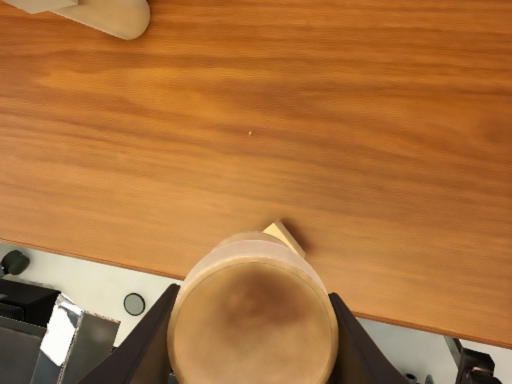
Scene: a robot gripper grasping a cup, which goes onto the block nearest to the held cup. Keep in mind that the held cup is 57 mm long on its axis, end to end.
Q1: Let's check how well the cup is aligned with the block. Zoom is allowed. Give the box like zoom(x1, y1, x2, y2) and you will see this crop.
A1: zoom(80, 110, 350, 380)
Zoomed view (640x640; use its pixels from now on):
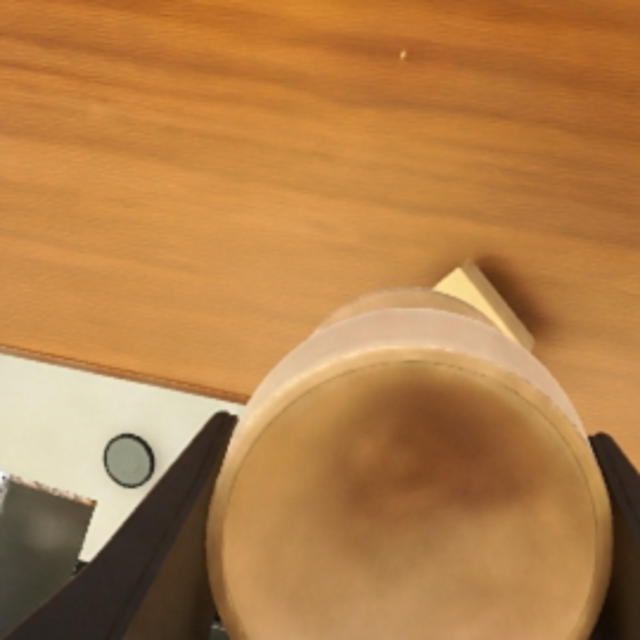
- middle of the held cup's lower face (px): [407, 405]
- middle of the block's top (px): [451, 343]
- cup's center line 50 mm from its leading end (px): [409, 524]
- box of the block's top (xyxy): [374, 265, 530, 420]
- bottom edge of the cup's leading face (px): [407, 522]
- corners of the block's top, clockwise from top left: [374, 332], [459, 265], [530, 355], [443, 420]
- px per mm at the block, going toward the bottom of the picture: 3.8
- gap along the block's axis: 83 mm
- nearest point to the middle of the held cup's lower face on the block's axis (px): [351, 453]
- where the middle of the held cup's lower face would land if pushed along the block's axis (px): [490, 309]
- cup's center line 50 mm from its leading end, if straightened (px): [302, 525]

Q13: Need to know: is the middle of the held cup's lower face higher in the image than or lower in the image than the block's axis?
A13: higher

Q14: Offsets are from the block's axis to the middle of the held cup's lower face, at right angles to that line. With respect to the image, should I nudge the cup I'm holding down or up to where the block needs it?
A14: down

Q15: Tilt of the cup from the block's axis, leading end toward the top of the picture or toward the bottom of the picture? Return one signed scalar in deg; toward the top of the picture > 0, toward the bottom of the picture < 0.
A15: -1

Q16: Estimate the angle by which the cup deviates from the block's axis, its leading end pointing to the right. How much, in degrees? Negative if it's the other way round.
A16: -15

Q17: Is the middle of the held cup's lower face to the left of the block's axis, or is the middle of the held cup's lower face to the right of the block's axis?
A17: right
